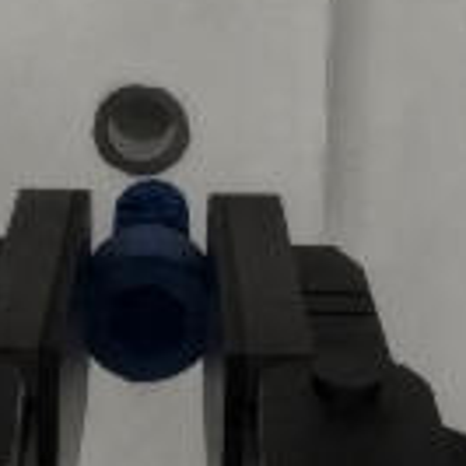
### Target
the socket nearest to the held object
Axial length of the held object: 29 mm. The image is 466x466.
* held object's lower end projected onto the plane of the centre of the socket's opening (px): (156, 117)
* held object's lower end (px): (151, 212)
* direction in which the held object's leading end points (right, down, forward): [0.00, -0.19, 0.98]
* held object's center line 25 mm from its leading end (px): (147, 305)
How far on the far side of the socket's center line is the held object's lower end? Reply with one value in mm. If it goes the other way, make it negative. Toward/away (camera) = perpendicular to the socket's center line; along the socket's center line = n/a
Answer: -2.0
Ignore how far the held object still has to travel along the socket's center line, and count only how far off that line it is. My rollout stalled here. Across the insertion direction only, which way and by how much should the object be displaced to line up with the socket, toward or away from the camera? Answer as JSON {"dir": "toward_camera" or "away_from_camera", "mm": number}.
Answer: {"dir": "away_from_camera", "mm": 2.0}
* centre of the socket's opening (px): (141, 131)
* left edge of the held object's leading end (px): (113, 210)
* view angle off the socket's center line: 16°
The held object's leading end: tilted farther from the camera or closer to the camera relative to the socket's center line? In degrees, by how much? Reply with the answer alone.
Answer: closer, 1°
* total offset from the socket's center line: 2.8 mm
